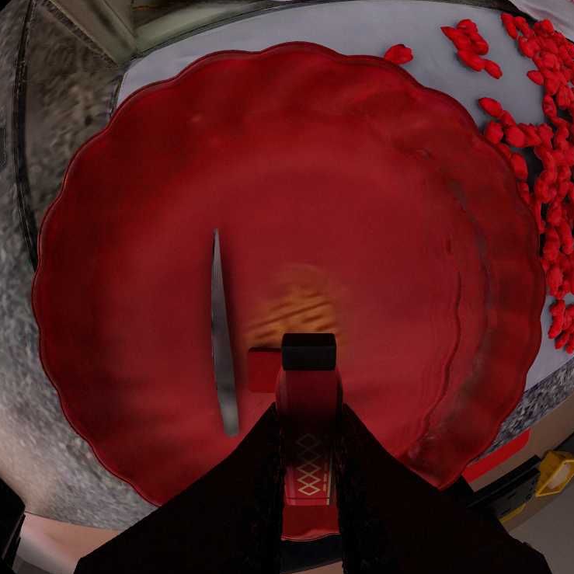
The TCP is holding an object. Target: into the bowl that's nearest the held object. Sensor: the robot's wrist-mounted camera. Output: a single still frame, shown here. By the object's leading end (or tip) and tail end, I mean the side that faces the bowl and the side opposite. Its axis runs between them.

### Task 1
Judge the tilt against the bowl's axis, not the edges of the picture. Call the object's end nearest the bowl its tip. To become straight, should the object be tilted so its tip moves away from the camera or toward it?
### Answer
It should be tilted so its tip moves away from the camera.
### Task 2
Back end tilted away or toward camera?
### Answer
away
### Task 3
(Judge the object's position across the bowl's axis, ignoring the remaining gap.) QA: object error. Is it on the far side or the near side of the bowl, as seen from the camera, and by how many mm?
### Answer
Far side, 9.3 mm
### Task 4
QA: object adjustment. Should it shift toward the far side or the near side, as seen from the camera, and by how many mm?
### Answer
Near side, 9.3 mm
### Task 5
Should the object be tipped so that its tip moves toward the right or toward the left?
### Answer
Its tip should move toward the left.
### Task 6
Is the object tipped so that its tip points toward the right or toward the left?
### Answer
Its tip points toward the right.
